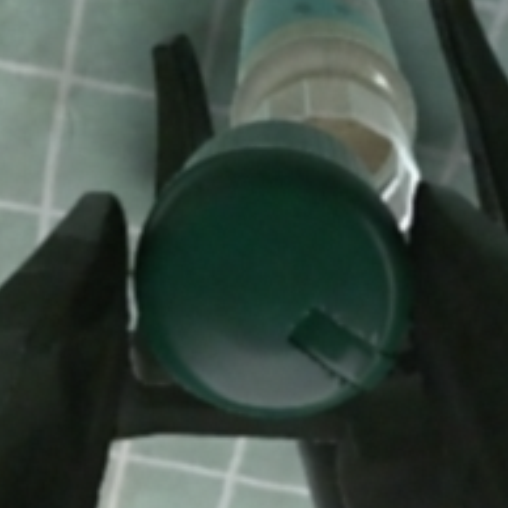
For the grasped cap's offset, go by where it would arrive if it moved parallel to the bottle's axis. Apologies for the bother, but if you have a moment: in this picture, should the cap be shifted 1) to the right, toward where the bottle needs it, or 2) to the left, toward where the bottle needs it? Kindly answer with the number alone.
1

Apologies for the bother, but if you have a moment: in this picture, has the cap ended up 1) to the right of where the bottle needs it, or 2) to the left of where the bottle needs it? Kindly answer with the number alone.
2

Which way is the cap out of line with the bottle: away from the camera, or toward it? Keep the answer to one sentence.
It is out of line toward the camera.

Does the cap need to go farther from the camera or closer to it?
Farther from the camera, by 3.0 mm.

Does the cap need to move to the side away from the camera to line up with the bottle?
Yes

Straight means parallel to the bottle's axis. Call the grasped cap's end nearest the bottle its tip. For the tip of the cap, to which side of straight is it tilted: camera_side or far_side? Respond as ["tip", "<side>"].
["tip", "far_side"]

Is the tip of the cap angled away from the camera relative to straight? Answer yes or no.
yes

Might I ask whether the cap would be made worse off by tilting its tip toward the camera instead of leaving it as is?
No
